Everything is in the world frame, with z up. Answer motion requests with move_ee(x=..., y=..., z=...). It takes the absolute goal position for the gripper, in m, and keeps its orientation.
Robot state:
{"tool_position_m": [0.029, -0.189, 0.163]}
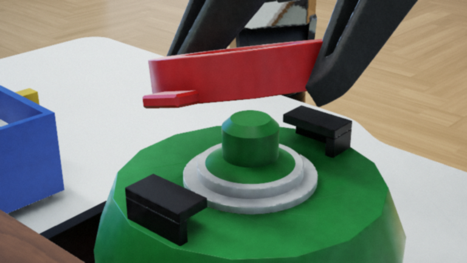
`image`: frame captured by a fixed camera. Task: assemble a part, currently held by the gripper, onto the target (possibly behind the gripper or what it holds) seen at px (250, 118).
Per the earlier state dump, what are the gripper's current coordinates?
[0.029, -0.189, 0.163]
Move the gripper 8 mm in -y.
move_ee(x=0.029, y=-0.197, z=0.163)
